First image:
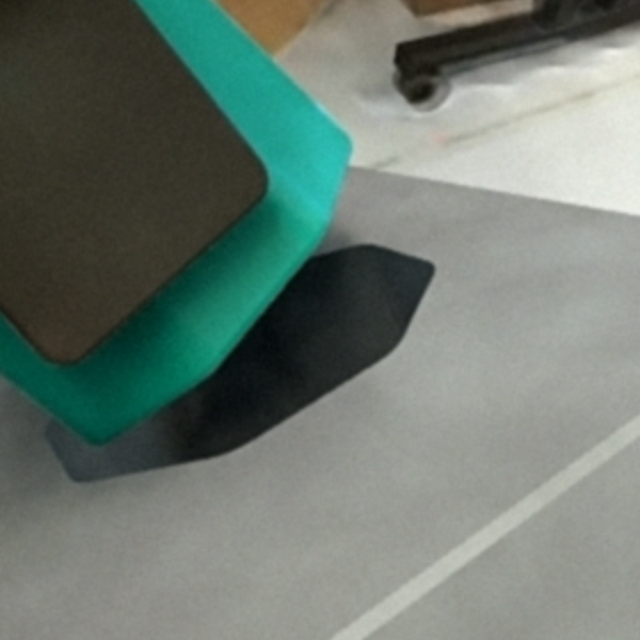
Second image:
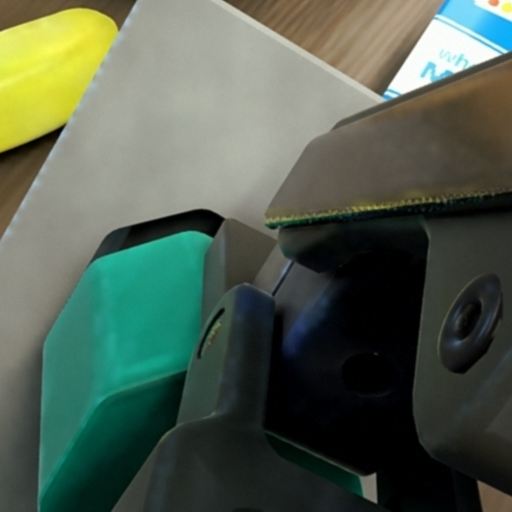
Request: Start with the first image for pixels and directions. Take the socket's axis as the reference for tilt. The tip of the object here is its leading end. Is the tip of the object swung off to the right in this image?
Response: Yes.
